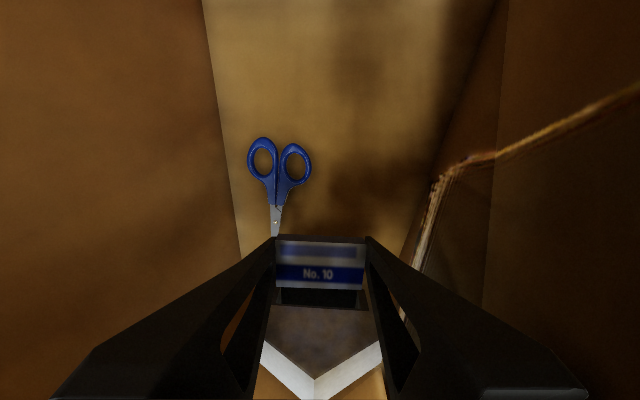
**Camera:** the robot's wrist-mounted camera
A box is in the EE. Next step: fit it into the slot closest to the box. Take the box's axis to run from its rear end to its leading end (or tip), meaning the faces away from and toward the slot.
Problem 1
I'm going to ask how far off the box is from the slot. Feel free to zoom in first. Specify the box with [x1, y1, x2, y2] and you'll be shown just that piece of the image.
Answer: [230, 180, 410, 360]
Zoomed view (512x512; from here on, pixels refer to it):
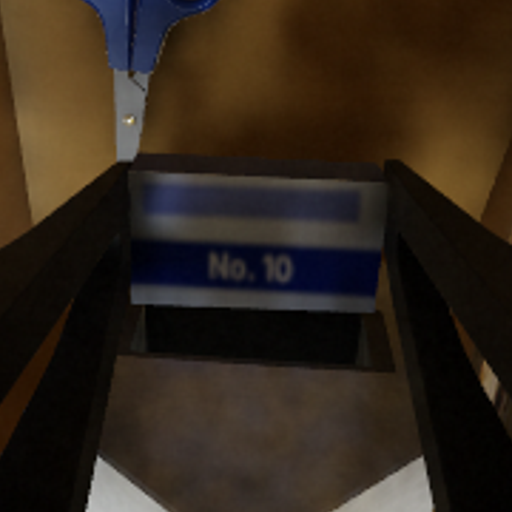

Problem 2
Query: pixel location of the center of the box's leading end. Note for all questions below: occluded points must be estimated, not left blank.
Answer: (253, 292)

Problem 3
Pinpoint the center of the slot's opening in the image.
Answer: (251, 331)

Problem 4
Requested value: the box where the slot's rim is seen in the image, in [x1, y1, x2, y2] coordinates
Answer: [128, 300, 372, 366]

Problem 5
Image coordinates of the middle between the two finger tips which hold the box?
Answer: (258, 183)

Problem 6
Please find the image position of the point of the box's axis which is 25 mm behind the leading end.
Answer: (258, 177)

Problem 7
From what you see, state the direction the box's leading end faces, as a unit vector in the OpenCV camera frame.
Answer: [-0.05, 0.99, 0.11]

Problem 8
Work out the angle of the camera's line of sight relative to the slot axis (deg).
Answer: 43°

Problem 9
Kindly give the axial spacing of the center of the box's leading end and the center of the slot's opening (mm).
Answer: 13.1 mm

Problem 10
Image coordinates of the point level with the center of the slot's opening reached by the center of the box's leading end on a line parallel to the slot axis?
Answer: (250, 339)

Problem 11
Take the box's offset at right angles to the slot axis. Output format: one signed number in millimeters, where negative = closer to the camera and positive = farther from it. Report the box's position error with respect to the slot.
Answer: -2.2

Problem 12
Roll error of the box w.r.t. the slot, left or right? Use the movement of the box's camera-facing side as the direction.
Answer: Right

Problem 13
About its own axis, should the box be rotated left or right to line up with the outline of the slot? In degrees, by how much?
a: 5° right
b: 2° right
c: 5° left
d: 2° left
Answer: d

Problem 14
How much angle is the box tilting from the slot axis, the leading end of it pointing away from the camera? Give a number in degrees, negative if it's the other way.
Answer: -14

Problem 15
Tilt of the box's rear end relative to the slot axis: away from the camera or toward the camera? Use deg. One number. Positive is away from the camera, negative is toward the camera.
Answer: 14
